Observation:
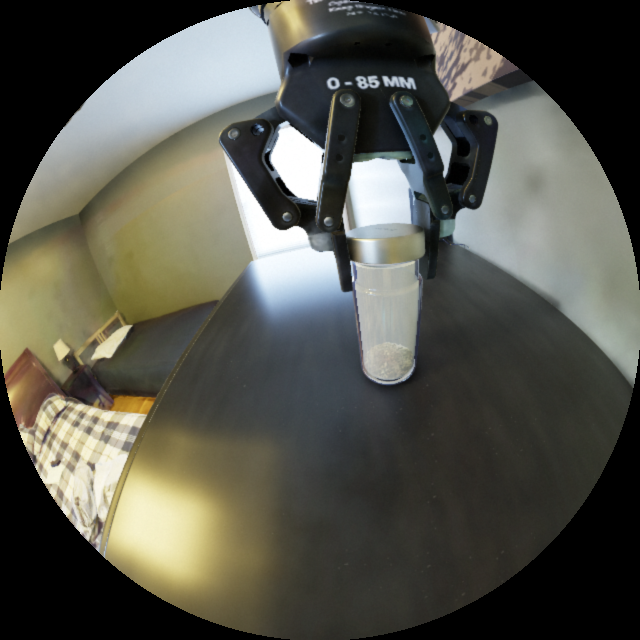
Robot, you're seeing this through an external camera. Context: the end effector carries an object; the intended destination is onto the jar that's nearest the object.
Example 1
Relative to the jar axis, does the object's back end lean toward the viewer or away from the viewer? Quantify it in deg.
away, 1°
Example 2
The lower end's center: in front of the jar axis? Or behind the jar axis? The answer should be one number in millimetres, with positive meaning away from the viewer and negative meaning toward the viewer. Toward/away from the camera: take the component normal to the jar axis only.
-1
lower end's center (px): [386, 252]
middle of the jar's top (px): [386, 275]
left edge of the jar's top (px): [351, 277]
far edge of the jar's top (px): [385, 263]
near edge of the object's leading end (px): [387, 265]
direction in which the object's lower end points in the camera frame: [0.20, 0.83, 0.52]
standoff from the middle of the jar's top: 15 mm
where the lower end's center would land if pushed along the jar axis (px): [388, 276]
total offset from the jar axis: 1 mm
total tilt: 1°
